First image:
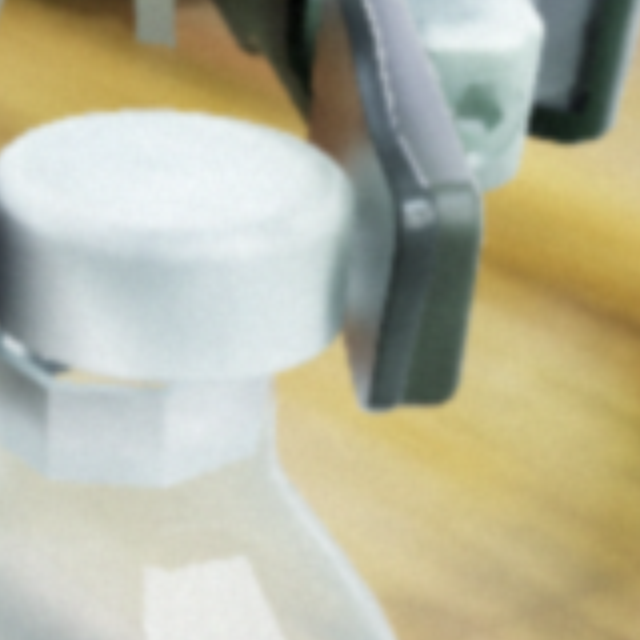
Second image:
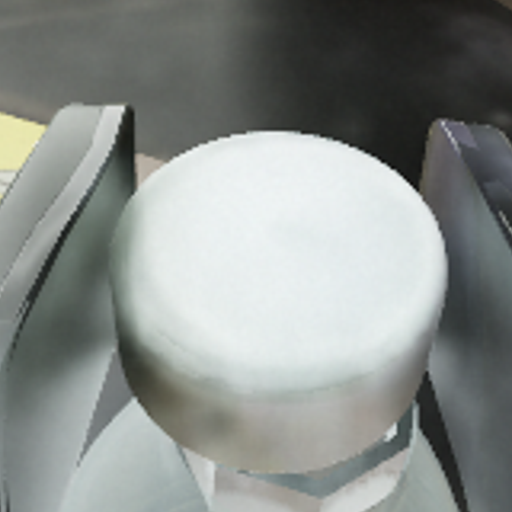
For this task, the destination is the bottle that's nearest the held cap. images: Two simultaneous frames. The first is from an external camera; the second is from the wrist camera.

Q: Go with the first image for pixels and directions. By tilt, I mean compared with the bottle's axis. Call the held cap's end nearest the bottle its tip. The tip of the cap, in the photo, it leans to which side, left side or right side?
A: left

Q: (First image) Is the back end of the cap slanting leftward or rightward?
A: It slants rightward.

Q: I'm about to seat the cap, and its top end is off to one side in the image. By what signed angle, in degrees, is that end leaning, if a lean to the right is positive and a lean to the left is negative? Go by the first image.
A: 3°

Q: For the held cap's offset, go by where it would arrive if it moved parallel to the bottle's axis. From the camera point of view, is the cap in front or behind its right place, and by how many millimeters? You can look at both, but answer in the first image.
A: In front, 2 mm

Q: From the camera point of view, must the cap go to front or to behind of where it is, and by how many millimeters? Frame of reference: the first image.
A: To behind, 2 mm

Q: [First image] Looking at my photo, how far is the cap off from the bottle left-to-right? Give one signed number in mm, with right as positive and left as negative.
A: +3 mm

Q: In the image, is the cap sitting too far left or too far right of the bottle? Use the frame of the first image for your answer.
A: Right

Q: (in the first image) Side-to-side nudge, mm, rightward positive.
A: -3 mm
